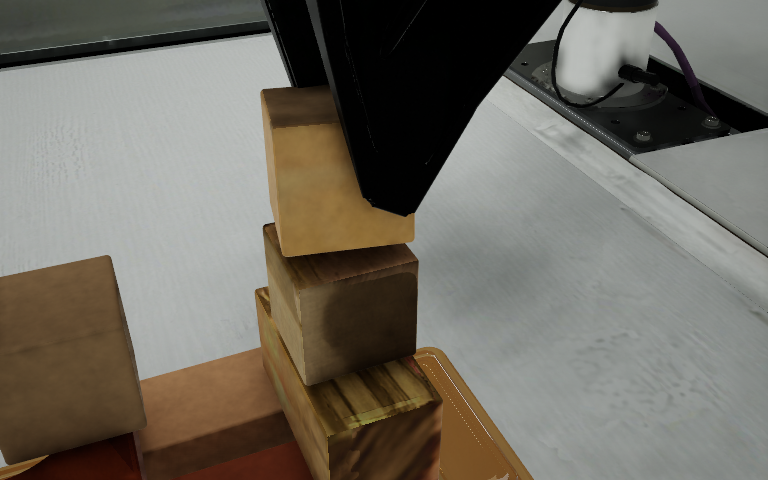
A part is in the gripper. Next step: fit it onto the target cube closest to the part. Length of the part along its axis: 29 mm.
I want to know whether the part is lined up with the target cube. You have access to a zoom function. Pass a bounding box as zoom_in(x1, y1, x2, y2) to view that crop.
zoom_in(180, 40, 480, 340)
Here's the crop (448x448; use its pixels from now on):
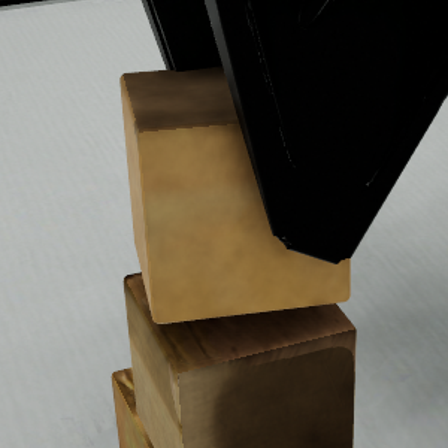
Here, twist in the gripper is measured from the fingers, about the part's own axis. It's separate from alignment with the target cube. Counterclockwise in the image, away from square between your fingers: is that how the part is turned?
No
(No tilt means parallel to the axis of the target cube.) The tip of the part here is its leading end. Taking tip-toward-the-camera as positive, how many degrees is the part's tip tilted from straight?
7 degrees
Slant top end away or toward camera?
toward
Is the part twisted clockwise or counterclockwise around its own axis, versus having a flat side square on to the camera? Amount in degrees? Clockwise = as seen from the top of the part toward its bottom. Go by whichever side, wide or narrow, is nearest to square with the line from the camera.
Counterclockwise, 9 degrees
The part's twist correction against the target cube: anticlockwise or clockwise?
The twist correction is anticlockwise.
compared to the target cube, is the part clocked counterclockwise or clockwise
clockwise
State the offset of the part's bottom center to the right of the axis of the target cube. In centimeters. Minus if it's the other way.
0.04
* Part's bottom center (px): x=237, y=273
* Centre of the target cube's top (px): x=235, y=299
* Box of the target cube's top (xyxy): [119, 236, 360, 373]
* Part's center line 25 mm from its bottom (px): x=229, y=117
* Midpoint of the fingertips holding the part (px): x=232, y=196
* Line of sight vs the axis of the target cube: 57 degrees
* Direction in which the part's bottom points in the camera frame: [0.02, 0.89, 0.45]
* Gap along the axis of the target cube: 0.47 cm
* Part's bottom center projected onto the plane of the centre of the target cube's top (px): x=238, y=299
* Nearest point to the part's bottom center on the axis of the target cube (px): x=234, y=273
